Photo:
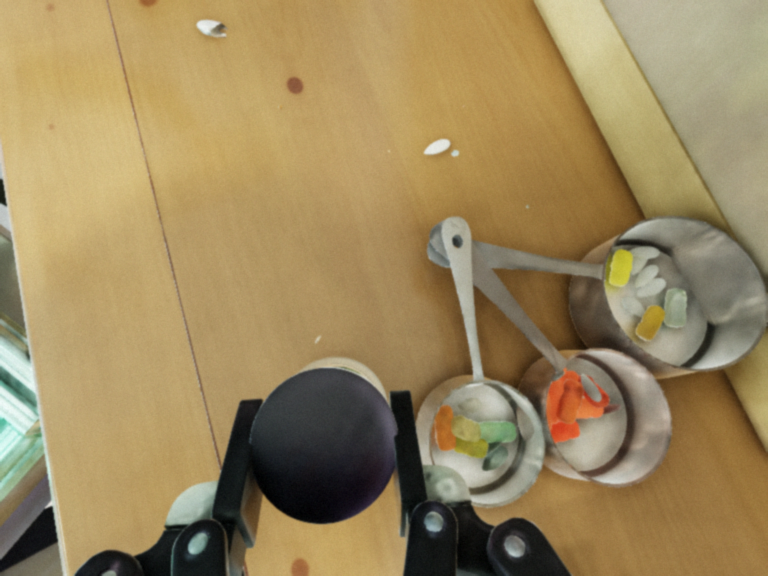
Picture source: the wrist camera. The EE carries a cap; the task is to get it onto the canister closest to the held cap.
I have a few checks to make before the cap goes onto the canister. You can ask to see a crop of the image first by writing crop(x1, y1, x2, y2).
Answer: crop(180, 260, 420, 500)
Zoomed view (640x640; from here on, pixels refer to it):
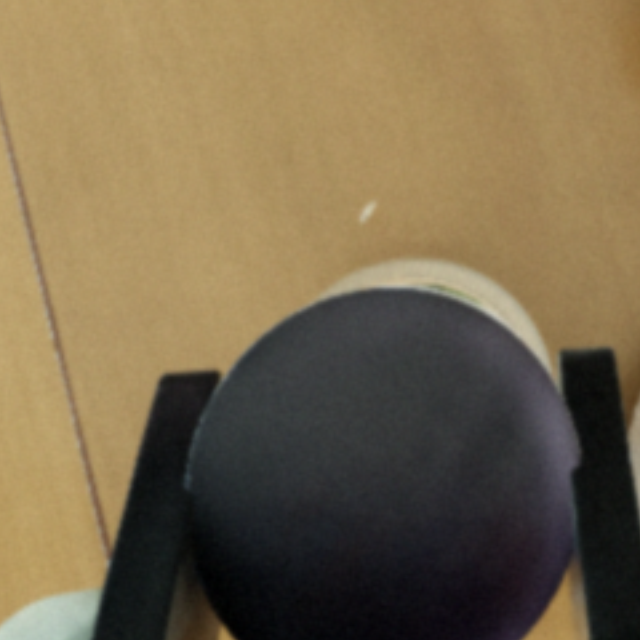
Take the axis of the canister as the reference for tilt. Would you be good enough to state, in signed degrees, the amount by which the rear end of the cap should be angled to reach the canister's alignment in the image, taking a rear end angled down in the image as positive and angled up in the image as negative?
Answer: -4°
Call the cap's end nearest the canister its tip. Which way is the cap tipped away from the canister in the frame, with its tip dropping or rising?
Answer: rising
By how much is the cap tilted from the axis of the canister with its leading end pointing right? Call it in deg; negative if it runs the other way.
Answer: 2
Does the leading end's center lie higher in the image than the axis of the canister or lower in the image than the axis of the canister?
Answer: lower
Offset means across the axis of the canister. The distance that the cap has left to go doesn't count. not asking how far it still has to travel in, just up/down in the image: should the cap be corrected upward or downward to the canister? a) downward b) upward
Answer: b
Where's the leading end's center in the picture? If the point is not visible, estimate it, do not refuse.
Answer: (394, 470)
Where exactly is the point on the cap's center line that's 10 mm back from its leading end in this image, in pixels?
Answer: (386, 486)
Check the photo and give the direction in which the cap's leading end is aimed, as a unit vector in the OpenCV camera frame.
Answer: [-0.05, 0.18, 0.98]
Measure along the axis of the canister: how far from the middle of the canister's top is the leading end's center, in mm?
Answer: Can't tell exactly from nearly end-on: roughly 6 to 22 mm. A side view would settle it.
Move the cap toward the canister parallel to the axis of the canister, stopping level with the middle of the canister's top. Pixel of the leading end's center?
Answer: (399, 459)
